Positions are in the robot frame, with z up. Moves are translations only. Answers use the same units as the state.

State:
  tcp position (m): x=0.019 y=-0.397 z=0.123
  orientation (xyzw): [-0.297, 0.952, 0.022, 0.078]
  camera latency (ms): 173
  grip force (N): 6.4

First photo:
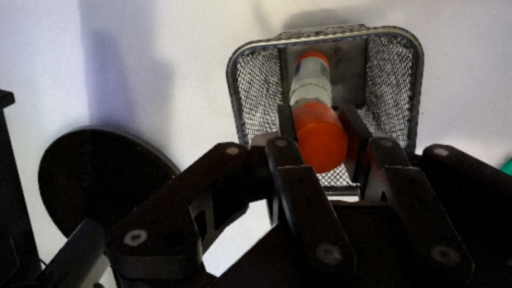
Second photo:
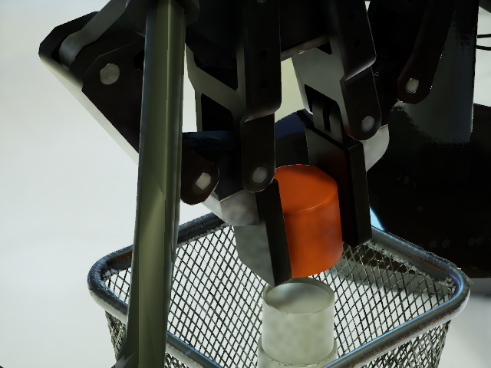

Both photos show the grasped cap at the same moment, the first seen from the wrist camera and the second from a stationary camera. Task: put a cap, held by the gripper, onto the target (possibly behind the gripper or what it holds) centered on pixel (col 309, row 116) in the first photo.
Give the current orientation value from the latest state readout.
[-0.297, 0.952, 0.022, 0.078]
